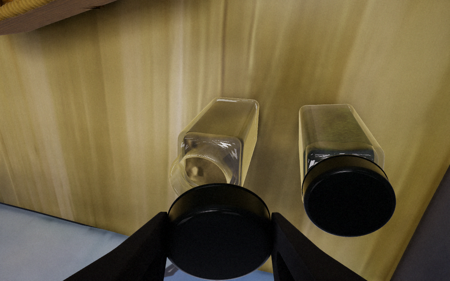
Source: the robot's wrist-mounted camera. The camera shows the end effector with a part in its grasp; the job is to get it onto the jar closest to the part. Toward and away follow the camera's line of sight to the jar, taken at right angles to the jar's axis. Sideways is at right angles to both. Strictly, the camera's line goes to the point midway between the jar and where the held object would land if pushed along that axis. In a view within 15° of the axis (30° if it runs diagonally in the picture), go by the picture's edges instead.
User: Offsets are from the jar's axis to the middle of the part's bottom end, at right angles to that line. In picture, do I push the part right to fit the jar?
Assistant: No
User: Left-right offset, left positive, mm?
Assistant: -16.7 mm
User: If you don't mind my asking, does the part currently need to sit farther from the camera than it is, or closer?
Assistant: farther
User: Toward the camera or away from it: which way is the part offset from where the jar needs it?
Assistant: Toward
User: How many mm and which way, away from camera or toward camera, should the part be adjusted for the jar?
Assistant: 12.5 mm away from the camera.
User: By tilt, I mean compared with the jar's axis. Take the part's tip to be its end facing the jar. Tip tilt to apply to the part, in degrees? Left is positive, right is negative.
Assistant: -15°
